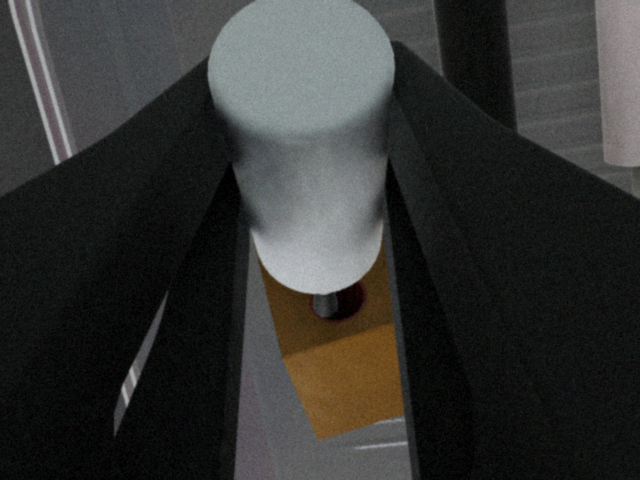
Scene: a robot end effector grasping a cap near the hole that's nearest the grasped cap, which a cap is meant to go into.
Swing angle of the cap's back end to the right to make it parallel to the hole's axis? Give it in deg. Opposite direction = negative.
-4
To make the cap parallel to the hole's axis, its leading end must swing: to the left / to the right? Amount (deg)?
4° right
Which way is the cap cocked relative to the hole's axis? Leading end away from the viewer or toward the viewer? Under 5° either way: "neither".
Away
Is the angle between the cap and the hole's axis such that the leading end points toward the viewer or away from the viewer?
Away
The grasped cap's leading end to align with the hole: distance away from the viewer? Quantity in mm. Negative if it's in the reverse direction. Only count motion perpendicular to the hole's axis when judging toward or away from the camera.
+5
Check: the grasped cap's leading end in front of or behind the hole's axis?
In front
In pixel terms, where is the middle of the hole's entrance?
(338, 298)
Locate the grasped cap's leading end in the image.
(325, 306)
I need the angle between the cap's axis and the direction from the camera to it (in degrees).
20
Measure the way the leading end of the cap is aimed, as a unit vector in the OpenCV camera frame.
[0.04, 0.42, 0.91]
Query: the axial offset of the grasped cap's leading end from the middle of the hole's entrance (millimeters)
6
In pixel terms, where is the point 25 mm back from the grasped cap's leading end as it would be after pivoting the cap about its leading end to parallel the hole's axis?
(298, 219)
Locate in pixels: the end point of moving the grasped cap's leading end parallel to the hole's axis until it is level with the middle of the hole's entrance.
(331, 322)
